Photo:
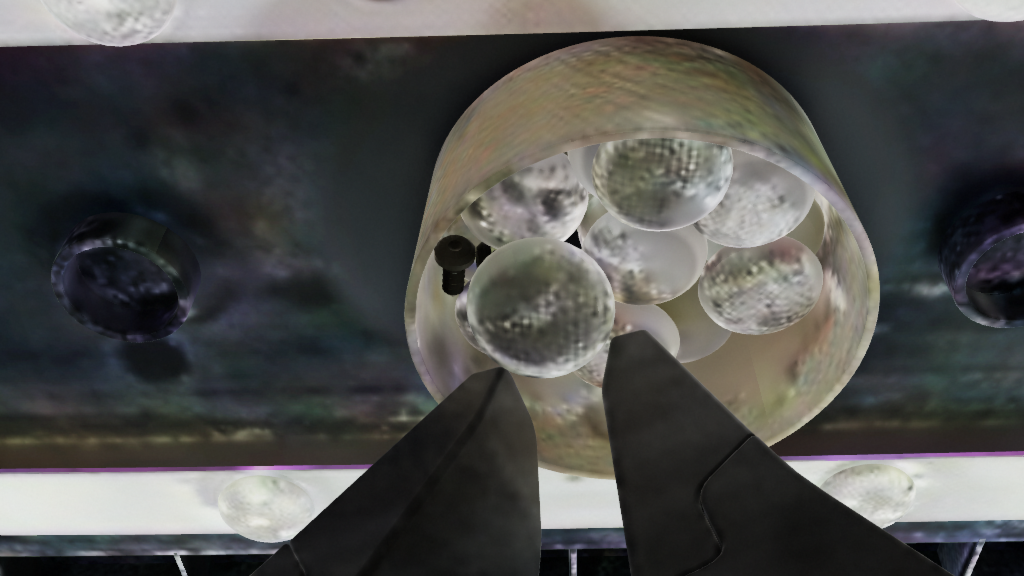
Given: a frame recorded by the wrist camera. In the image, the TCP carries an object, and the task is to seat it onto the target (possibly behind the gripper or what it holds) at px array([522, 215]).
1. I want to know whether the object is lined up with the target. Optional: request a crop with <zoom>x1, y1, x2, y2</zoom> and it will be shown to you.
<zoom>390, 140, 710, 460</zoom>
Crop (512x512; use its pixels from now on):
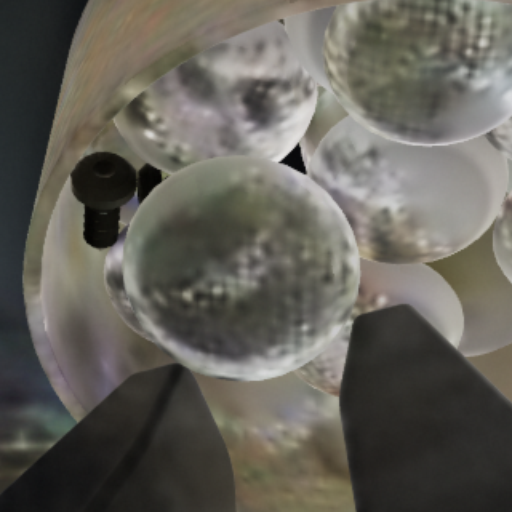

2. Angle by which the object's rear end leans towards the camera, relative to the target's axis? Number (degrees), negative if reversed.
21

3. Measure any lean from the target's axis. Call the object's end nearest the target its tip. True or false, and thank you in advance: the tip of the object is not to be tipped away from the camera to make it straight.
True

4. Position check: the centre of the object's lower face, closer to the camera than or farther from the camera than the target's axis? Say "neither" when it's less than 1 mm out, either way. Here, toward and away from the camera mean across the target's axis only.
neither

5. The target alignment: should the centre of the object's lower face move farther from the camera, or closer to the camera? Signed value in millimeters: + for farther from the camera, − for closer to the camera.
-0.6

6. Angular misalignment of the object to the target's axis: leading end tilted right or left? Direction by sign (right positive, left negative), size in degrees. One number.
5
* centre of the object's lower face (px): (241, 265)
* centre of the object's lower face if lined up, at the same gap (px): (209, 258)
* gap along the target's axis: 15.3 mm
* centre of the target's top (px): (211, 121)
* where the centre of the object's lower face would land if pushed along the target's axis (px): (240, 127)
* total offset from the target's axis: 2.2 mm
